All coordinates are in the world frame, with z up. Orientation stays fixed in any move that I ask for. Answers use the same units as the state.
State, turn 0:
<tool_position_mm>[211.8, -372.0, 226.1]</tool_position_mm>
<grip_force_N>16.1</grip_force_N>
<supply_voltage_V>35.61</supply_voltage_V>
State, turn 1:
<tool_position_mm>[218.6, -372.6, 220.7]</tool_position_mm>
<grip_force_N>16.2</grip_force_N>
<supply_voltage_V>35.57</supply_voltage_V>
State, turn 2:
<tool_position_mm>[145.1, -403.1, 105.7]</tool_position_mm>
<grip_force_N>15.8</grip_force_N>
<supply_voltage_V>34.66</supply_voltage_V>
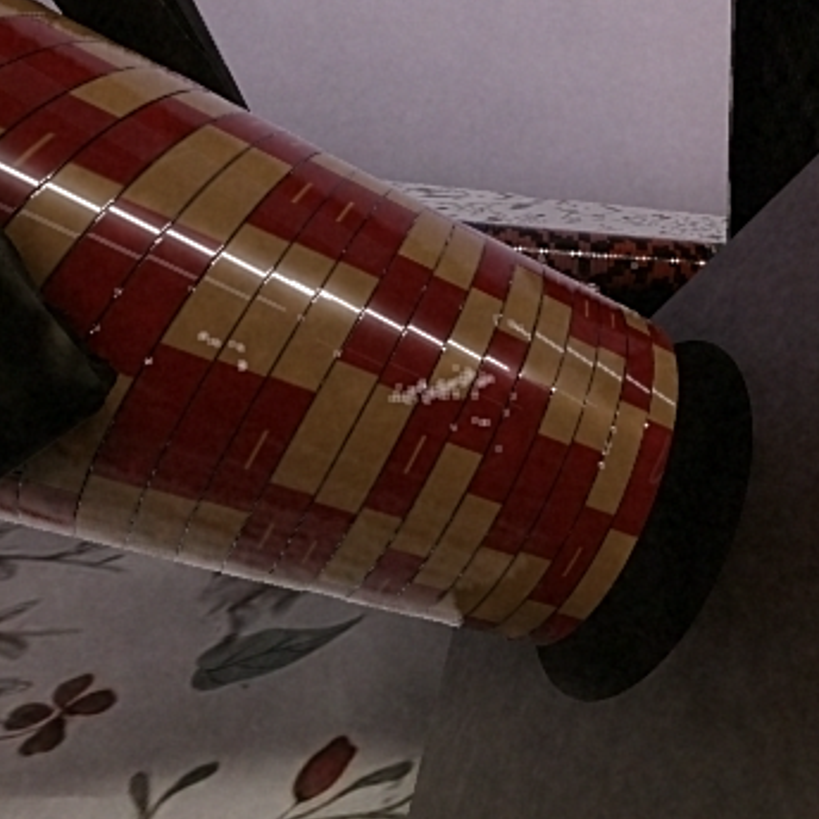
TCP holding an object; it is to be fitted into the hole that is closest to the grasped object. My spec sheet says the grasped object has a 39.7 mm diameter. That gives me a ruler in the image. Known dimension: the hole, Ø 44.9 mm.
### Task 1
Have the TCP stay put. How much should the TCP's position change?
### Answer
[0.0, 0.0, 0.0]
